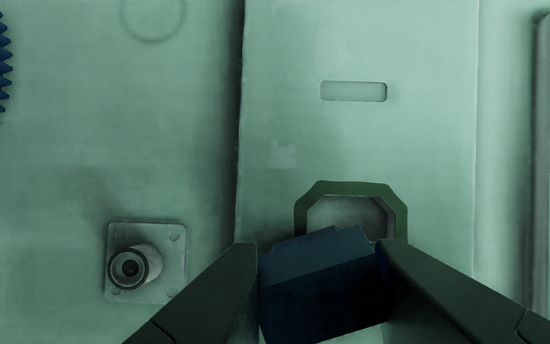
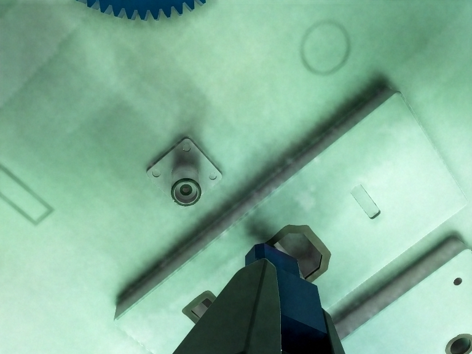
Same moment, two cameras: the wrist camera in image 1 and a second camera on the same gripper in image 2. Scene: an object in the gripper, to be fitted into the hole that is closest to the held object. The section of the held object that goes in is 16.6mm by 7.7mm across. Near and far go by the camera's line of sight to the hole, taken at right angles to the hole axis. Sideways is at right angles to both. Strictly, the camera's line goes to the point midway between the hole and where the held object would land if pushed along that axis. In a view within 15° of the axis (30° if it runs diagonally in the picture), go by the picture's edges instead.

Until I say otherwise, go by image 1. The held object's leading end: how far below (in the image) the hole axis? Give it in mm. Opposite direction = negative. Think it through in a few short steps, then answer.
Leading end at (309, 252), hole at (352, 218)
Gap along the axis ≈ 5.6 mm
Pushed straight in, it lands at (308, 250)
Its miss has a component of 31.5 px toward the bottom of the picture
Scale that way ≈ 4.8 px/mm
Offset = 31.5 / 4.8 = 6.6 mm
=> 6.6
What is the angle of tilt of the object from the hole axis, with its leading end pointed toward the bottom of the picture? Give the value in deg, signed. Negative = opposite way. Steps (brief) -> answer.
Leading end at (309, 252)
20 mm back along its center line: (318, 290)
If it were straight, that would be at (312, 260)
The difference has a component of 29.9 px toward the bottom of the picture
At about 5.97 px/mm, that's 29.9 / 5.97 = 5.0 mm
Its rear end leans asin(5.0 / 20) = 14° that way, so its leading end points toward the top of the picture
=> -14
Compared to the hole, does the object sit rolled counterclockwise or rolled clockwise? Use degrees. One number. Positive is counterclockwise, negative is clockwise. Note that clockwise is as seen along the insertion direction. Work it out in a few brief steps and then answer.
Across its leading end, its midline runs from (270, 264) to (348, 239)
Matched to the hole, that would run from (268, 249) to (350, 254)
So it's rolled about 22° counterclockwise
=> 22
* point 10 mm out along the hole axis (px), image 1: (356, 219)
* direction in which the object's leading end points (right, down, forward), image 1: [-0.02, -0.20, 0.98]
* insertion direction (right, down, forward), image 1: [0.03, 0.06, 1.00]
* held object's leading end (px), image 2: (273, 259)
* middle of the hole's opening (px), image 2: (301, 254)
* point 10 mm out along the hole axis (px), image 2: (311, 270)
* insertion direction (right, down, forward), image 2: [-0.14, -0.34, 0.93]
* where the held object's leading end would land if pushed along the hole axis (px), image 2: (269, 249)
